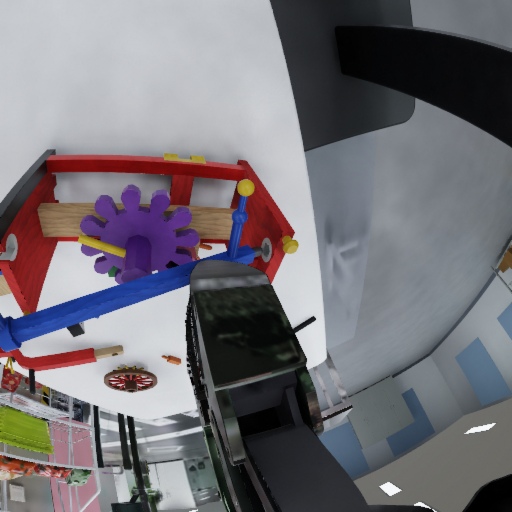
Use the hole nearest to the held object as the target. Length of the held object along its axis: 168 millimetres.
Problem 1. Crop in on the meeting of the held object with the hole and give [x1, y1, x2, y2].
[210, 190, 310, 290]
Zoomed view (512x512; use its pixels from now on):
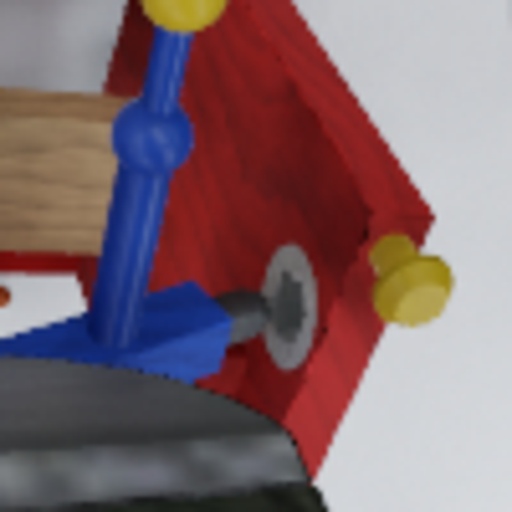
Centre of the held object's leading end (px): (261, 307)
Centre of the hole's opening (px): (290, 307)
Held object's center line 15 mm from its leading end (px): (158, 341)
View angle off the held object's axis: 54 deg
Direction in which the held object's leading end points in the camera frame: [0.78, -0.26, 0.57]
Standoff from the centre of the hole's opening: 3.9 mm
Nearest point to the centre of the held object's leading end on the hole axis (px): (260, 306)
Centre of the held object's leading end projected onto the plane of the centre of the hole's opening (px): (290, 308)
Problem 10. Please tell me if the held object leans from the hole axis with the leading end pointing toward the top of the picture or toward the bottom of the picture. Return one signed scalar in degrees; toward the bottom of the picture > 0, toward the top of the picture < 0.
-15
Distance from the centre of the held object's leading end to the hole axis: 0.3 mm
